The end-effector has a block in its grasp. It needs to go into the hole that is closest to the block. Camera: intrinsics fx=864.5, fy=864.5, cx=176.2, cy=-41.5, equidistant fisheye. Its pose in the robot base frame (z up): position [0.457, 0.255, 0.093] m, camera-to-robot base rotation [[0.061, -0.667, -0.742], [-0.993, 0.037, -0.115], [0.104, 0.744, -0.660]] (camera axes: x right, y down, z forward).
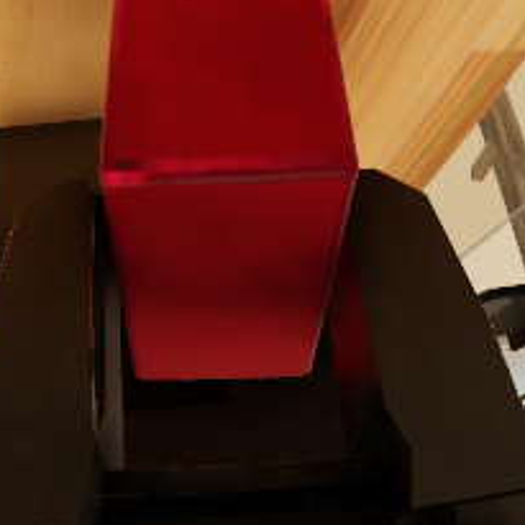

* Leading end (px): (220, 300)
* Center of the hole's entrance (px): (138, 324)
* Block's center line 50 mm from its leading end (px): (224, 123)
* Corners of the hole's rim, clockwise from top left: (51, 250), (210, 234), (234, 400), (60, 417)
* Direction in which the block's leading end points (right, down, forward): [0.03, 0.76, 0.65]
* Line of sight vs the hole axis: 17.7°
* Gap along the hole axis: 5.1 mm
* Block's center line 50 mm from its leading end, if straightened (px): (224, 171)
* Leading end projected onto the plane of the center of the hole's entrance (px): (220, 309)
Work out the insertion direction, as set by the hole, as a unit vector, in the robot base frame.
[-1.00, -0.10, 0.00]
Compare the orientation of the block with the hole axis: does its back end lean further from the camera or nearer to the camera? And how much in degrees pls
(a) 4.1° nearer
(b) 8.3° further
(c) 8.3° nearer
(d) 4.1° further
b
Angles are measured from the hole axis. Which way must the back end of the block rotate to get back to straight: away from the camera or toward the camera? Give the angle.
Toward the camera, 8.3°
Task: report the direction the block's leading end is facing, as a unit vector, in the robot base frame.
[-0.99, -0.07, 0.14]
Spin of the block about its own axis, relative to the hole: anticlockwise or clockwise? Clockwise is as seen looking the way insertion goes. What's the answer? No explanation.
Clockwise
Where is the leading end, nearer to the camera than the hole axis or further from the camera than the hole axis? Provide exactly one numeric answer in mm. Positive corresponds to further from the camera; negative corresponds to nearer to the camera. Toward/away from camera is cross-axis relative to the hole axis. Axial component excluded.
1.2
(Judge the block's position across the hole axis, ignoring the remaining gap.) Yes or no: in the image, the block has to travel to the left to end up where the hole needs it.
Yes
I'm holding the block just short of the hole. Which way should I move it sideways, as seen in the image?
Left.
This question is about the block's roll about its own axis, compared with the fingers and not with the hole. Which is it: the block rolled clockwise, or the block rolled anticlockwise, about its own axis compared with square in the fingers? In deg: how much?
Clockwise, 1.9°
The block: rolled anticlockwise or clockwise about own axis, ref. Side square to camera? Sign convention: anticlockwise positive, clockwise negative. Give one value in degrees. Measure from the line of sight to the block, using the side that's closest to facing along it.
2.8
